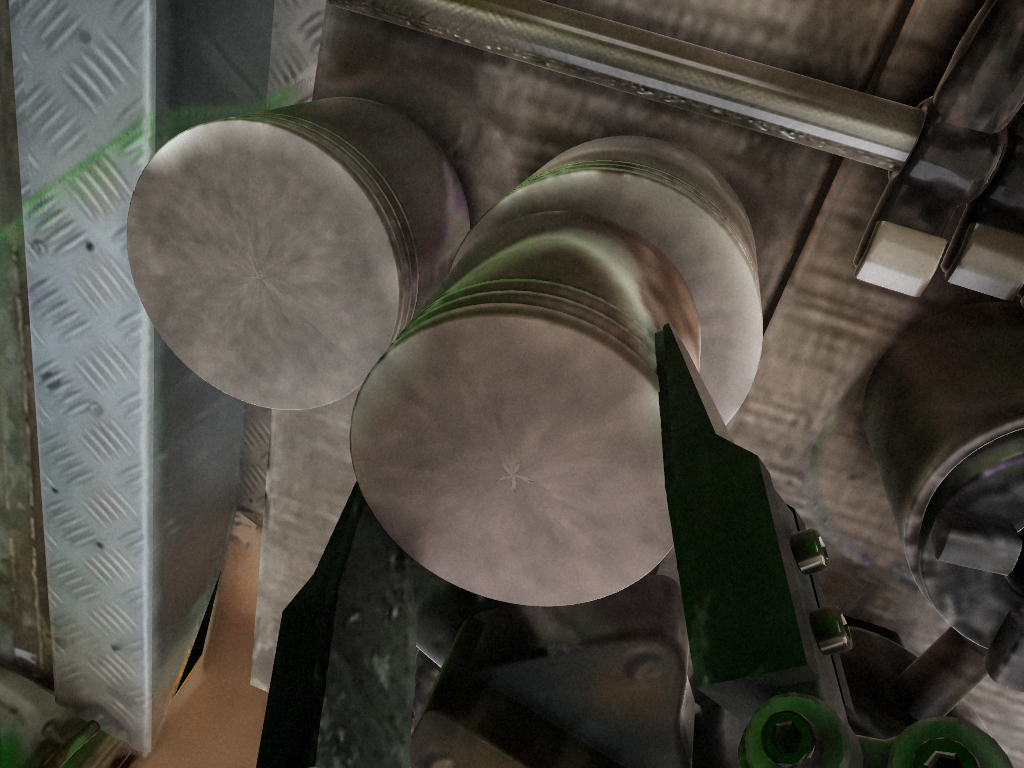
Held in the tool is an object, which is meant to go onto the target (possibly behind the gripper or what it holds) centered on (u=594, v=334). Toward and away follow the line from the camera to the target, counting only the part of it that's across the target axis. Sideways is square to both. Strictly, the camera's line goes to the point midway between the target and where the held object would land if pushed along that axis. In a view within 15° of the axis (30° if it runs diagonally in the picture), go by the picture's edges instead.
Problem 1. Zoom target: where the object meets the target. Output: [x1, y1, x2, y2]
[330, 0, 940, 610]
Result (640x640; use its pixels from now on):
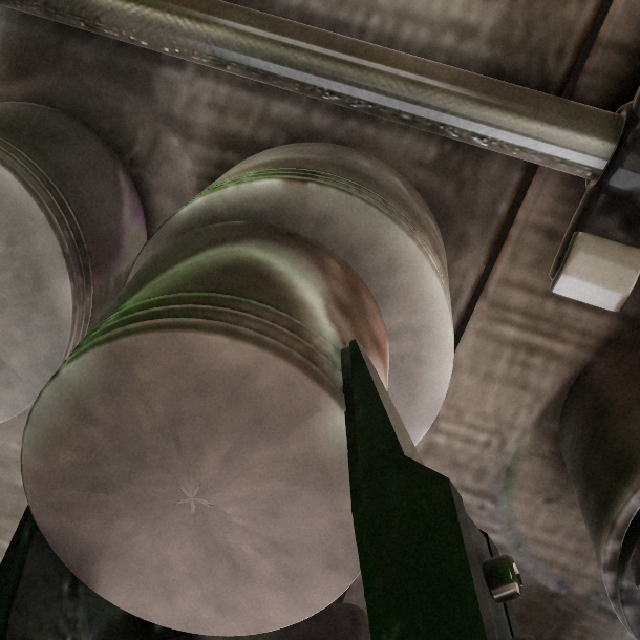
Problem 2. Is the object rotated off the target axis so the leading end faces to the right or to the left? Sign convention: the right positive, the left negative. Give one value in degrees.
-2.6
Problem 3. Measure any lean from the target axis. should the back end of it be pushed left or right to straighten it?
left
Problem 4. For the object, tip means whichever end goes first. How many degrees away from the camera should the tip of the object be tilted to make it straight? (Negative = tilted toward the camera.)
3.9°
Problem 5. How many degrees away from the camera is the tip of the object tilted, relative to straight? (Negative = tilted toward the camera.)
-3.9°
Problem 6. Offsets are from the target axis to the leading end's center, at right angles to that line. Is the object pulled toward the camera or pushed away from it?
pulled
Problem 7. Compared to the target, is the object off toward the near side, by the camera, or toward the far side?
Toward the near side, 4.8 mm.
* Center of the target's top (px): (277, 351)
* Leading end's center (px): (248, 354)
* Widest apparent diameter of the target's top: 342 px
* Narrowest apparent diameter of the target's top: 315 px
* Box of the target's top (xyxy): [115, 178, 454, 498]
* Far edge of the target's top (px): (214, 482)
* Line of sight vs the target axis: 21.9°
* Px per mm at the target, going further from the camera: 4.1
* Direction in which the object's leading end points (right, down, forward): [0.22, -0.47, 0.85]
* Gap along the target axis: 20.4 mm
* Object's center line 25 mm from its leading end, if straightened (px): (223, 403)
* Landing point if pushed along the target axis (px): (264, 323)
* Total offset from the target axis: 7.1 mm
